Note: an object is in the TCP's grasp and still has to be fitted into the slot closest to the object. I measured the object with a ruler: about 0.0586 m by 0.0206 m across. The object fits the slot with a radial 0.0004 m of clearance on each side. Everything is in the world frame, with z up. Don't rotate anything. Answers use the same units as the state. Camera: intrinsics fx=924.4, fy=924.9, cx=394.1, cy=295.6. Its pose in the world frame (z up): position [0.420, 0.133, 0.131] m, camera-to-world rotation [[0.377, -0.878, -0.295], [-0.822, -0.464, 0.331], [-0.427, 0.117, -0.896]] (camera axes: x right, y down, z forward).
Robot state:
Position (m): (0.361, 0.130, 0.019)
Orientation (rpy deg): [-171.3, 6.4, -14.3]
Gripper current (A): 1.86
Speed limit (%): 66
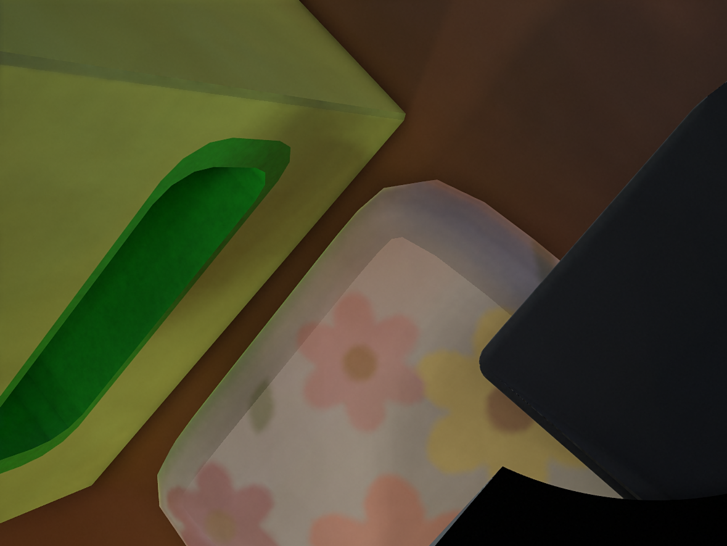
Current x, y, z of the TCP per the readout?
(0.361, 0.130, 0.019)

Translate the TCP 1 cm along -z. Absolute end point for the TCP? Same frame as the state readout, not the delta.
(0.361, 0.130, 0.009)
